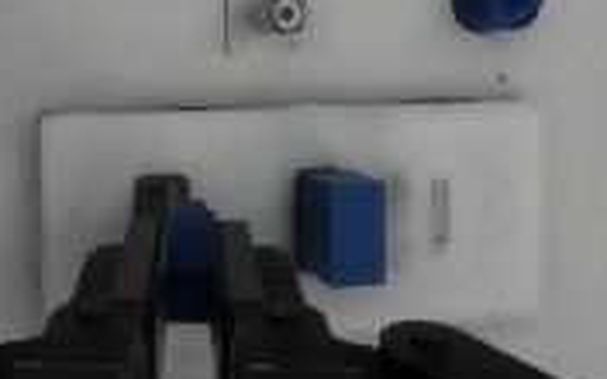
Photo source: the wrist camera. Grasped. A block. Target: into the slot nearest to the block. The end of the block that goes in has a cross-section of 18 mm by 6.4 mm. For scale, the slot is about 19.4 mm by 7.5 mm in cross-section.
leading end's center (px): [188, 241]
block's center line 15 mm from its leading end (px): [188, 270]
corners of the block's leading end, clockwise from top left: [174, 198], [205, 199], [202, 282], [172, 281]
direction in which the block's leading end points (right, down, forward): [0.01, -0.17, 0.99]
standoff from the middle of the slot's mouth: 0.0033 m
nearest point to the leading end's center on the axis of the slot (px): [165, 234]
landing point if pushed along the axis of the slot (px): [184, 237]
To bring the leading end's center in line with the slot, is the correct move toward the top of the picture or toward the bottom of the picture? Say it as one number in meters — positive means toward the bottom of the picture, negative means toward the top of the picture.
-0.0017
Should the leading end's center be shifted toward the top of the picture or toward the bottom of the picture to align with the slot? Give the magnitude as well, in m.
0.0017 m up
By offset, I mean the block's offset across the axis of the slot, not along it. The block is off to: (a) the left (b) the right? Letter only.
b
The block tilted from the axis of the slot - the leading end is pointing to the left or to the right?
right
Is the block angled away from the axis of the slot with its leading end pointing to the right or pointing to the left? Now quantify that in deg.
14° right
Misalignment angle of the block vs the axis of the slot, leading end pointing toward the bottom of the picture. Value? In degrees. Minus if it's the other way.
-8
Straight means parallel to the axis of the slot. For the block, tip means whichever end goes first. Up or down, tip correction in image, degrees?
Down 8°
